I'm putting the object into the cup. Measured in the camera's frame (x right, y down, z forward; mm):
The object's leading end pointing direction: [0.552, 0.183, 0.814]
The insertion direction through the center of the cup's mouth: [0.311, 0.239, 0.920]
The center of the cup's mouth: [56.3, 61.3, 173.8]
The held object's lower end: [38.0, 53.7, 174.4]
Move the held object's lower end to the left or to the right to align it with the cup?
right
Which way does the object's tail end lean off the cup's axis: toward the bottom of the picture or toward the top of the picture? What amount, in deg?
1.6° down
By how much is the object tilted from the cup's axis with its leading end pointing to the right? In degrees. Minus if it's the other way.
15.4
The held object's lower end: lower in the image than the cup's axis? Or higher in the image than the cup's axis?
higher
